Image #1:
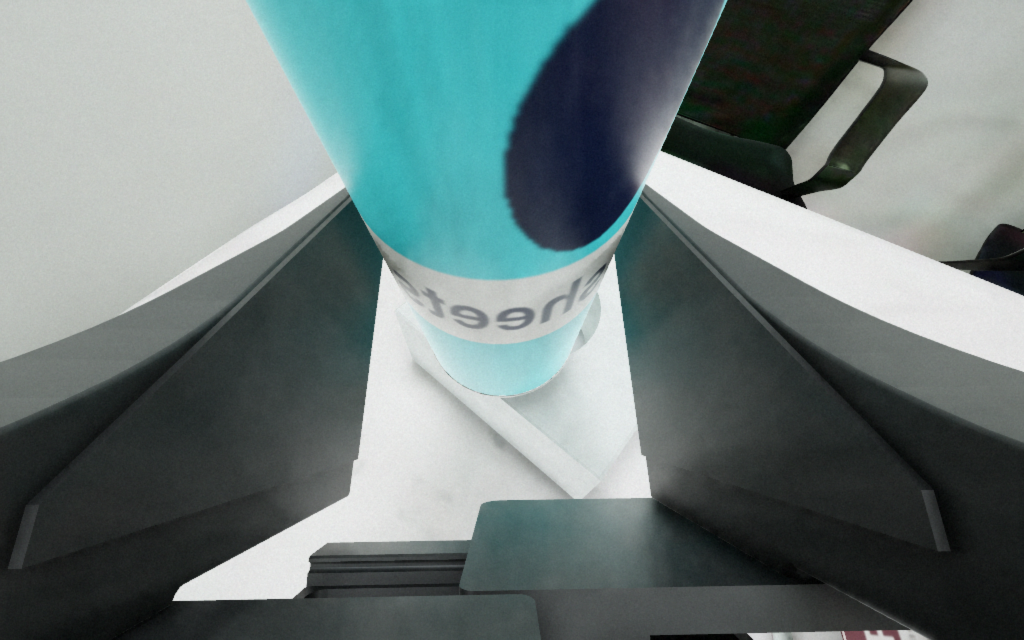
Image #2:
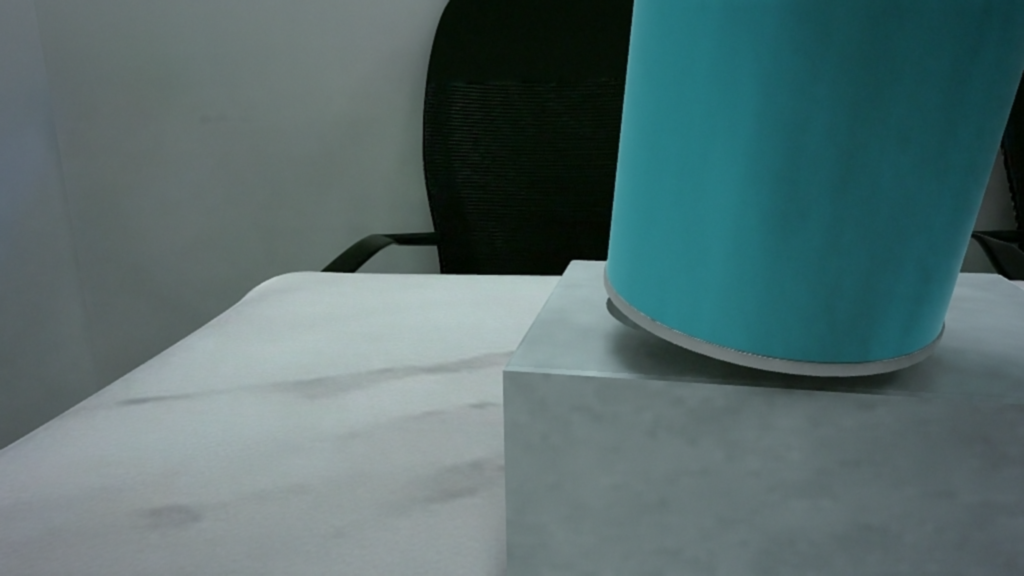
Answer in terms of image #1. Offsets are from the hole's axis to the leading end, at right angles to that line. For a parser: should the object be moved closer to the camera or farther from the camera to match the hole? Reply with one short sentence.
It should be moved farther from the camera.
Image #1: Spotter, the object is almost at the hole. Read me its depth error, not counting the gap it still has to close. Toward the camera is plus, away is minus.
+21.2 mm
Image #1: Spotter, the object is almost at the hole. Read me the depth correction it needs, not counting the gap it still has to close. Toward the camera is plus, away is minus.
-21.2 mm
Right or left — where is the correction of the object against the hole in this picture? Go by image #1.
Right
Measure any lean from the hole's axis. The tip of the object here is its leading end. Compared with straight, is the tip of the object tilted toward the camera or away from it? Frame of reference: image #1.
The tip is tilted 10° away from the camera.
